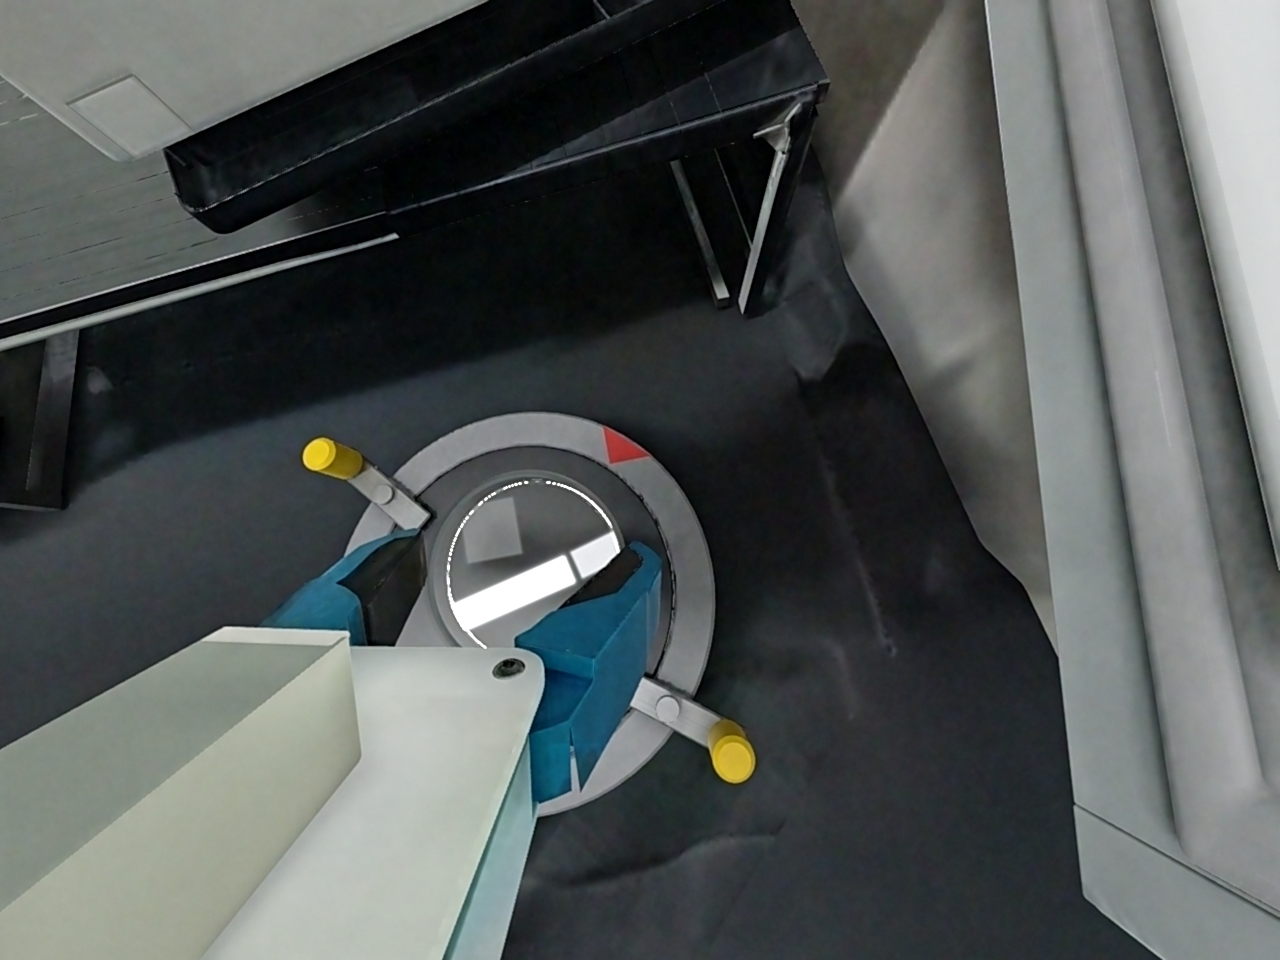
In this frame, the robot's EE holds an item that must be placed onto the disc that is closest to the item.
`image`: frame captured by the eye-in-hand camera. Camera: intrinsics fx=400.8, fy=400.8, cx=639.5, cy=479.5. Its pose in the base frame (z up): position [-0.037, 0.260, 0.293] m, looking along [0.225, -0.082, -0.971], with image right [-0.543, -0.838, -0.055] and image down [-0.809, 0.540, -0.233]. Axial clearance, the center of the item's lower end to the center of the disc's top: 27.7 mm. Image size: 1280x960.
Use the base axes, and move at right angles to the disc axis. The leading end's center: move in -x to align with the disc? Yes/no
Yes

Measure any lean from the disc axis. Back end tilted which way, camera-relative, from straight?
Away from the camera.

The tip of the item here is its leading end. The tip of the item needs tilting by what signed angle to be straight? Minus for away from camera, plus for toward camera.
-2°

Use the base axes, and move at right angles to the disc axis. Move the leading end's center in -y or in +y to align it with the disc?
+y

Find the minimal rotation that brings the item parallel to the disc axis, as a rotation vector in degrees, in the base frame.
[4, 4, 0]

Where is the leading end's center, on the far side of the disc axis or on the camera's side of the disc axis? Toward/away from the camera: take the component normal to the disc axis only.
Camera's side

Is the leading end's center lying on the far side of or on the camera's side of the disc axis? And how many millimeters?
Camera's side, 16.3 mm

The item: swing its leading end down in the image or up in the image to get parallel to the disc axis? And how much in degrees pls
Down, 5 degrees

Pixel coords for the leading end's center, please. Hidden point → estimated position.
[532, 569]

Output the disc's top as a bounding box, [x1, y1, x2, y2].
[369, 446, 672, 765]

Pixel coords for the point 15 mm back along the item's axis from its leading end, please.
[521, 571]

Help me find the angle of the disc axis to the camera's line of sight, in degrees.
19 degrees

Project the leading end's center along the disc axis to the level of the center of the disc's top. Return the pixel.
[548, 569]

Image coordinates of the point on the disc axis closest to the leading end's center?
[499, 594]
